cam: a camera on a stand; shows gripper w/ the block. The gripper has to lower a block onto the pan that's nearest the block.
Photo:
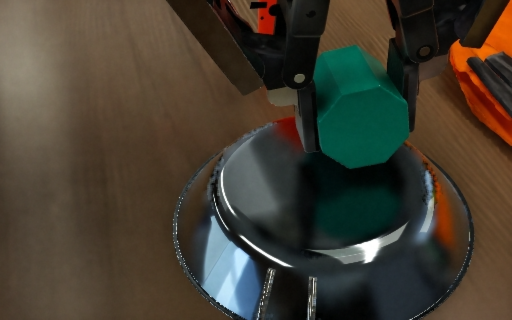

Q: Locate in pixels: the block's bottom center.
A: (356, 141)
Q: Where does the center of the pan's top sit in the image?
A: (322, 174)
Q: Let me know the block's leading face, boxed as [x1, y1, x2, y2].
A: [327, 115, 388, 170]
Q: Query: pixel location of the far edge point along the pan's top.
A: (327, 113)
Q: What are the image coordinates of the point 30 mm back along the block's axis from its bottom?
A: (352, 83)
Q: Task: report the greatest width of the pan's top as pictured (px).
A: 209 px
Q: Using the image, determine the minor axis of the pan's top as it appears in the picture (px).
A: 139 px
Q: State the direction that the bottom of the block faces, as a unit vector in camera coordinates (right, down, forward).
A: [0.14, 0.81, 0.57]
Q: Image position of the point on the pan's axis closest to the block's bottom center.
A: (322, 167)
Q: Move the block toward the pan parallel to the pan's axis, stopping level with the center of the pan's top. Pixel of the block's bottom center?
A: (355, 148)
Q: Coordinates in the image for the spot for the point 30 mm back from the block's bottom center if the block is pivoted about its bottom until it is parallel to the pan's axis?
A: (360, 86)
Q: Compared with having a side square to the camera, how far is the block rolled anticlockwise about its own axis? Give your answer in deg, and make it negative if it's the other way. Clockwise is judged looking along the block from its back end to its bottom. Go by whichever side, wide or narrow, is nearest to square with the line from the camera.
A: 12
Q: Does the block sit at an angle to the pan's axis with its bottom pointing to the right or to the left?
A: Right
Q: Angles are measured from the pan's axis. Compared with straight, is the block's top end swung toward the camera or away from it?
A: The top end is swung away from the camera.
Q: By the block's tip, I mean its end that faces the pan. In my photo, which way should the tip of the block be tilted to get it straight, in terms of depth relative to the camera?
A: Away from the camera
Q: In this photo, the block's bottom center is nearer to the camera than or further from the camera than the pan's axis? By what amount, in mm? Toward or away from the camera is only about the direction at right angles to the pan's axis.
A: Further, 18.9 mm
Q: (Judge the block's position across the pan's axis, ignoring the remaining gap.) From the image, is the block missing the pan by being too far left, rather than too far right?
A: No
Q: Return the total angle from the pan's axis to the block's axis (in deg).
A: 8 degrees
